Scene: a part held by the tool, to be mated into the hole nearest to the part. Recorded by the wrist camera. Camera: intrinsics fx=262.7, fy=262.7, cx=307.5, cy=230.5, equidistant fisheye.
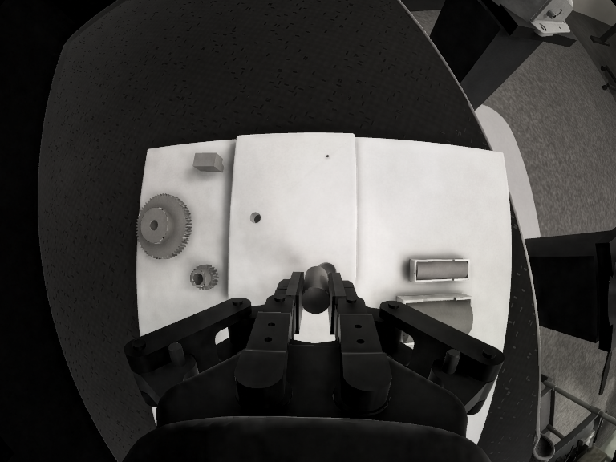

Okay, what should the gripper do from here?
Swing the part's back end 10° toward the top of the picture, pivoting on its leading end. Shift the part 7.0 mm to the right and 1.1 mm toward the top of the picture. Then slide it straight in.
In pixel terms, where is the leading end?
[316, 276]
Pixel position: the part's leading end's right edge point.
[327, 276]
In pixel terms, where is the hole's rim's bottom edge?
[325, 283]
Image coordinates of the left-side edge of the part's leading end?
[305, 276]
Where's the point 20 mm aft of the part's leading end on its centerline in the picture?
[316, 284]
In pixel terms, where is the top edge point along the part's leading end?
[316, 265]
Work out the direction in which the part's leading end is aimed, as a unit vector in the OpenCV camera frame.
[0.04, -0.09, 0.99]
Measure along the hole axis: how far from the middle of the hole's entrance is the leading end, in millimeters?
Hard to tell from nearly end-on: about 3 to 25 mm. A side view would help.
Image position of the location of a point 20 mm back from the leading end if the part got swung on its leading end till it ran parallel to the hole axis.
[315, 279]
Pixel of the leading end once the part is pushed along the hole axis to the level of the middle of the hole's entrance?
[316, 274]
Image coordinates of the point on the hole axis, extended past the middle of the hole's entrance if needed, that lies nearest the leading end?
[326, 275]
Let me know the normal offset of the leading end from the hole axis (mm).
7.1 mm
